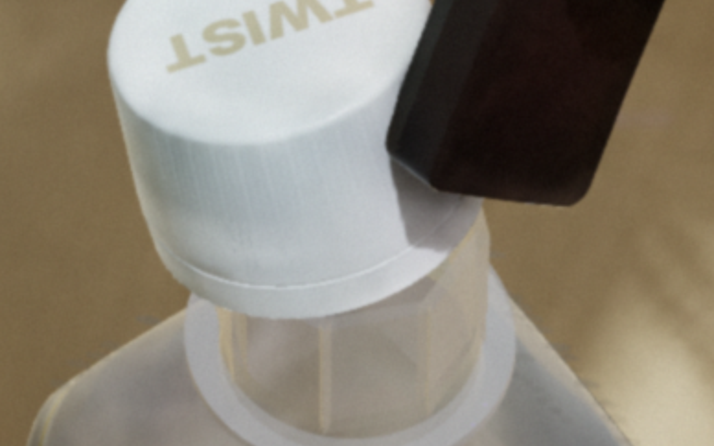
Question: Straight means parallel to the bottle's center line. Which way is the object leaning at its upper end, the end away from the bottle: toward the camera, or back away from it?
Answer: Back away from it
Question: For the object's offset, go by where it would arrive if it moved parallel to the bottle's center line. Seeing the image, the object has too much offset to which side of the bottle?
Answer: The left
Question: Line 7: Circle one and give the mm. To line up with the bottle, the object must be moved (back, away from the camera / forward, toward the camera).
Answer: Back, away from the camera, 3.8 mm
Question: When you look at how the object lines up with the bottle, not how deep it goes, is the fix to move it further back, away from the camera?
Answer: Yes
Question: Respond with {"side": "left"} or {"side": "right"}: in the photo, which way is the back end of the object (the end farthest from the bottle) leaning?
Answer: {"side": "left"}
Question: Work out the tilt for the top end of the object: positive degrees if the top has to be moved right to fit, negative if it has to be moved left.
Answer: +12°
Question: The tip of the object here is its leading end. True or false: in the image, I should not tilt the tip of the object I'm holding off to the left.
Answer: False
